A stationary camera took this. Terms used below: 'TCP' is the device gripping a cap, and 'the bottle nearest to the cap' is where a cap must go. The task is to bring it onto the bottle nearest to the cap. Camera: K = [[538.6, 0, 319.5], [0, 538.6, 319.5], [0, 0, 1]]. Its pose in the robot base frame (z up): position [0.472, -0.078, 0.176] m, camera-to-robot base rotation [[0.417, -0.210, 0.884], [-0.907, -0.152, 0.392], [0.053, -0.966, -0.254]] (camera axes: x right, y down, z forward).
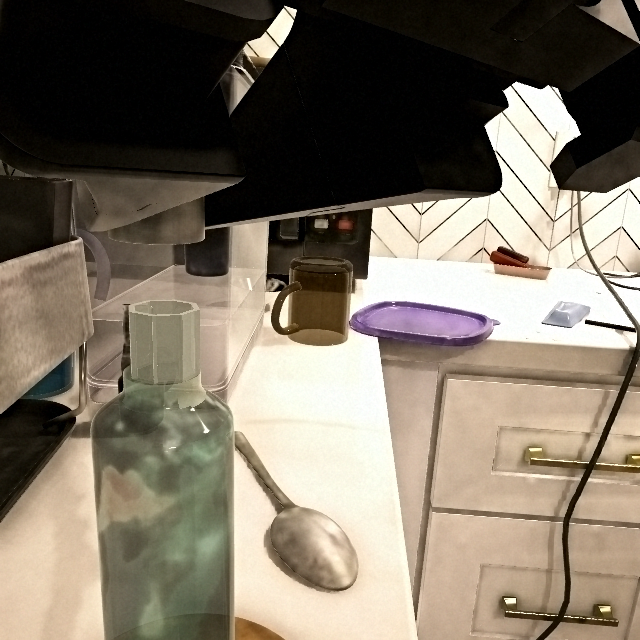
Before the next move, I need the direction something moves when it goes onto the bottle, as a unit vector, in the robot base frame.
[0.00, 0.00, -1.00]
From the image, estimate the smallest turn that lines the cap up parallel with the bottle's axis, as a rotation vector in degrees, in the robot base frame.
[-1, 1, 0]
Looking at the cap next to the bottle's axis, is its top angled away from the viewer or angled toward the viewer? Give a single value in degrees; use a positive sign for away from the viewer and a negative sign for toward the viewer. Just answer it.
-1.4
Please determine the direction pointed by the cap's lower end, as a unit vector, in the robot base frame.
[0.02, 0.02, -1.00]
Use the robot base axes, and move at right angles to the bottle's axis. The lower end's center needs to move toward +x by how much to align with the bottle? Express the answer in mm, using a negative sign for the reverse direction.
-1
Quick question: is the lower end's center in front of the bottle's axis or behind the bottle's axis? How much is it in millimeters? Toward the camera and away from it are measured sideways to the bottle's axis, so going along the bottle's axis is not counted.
behind, 3 mm
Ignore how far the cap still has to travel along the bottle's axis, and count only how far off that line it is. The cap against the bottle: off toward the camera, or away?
away
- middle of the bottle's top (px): x=164, y=307
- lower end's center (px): x=157, y=237
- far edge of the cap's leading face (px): x=157, y=231
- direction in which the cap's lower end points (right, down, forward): [-0.06, 0.96, 0.28]
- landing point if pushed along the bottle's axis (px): x=159, y=304
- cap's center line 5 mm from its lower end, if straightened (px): x=157, y=217
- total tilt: 1.4°
